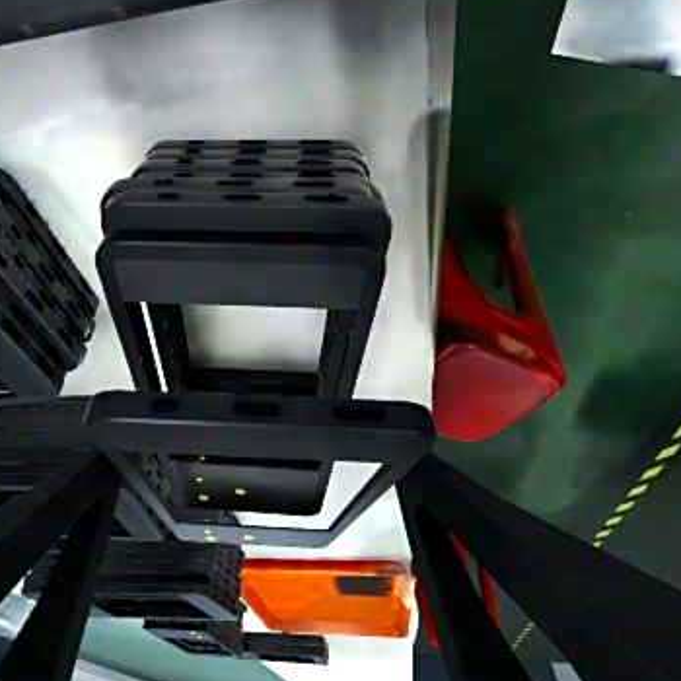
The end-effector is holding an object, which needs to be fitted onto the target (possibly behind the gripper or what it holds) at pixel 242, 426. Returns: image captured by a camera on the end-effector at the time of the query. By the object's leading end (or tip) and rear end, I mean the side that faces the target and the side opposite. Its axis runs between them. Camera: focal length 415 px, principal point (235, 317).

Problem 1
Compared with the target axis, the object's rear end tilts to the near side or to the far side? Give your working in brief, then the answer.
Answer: If it were straight, the object would be seen about 66° from end-on
It's seen about 77° from end-on
Its rear end leans 77 - 66 = 11° to the far side, so its leading end points to the near side
So: far side
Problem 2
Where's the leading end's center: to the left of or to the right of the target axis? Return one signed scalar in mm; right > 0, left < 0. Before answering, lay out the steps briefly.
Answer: Leading end at (253, 491), target at (242, 426)
Gap along the axis ≈ 18.6 mm
Pushed straight on, it lands at (256, 445)
Its miss has a component of 15.8 px right
Scale that way ≈ 2.58 px/mm
Offset = 15.8 / 2.58 = 6.1 mm
So: +6.1
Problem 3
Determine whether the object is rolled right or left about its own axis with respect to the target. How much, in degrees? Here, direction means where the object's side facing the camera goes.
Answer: right, 1 degree
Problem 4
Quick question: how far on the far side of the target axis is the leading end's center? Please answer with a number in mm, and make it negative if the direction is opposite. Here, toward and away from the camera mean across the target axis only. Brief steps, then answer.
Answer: Leading end at (253, 491), target at (242, 426)
Gap along the axis ≈ 18.6 mm
Pushed straight on, it lands at (256, 445)
Its miss has a component of 17.5 px to the far side
Scale that way ≈ 1.35 px/mm
Offset = 17.5 / 1.35 = 13.0 mm
So: +13.0
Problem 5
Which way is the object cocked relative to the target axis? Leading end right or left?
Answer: left
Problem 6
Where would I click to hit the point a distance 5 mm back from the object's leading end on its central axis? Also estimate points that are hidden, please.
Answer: (253, 506)
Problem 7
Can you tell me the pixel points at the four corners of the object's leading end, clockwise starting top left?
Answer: (80, 387), (442, 401), (325, 534), (181, 526)
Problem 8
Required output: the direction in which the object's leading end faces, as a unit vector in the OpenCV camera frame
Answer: [0.05, -0.81, 0.59]
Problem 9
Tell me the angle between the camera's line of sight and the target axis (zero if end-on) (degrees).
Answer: 58 degrees
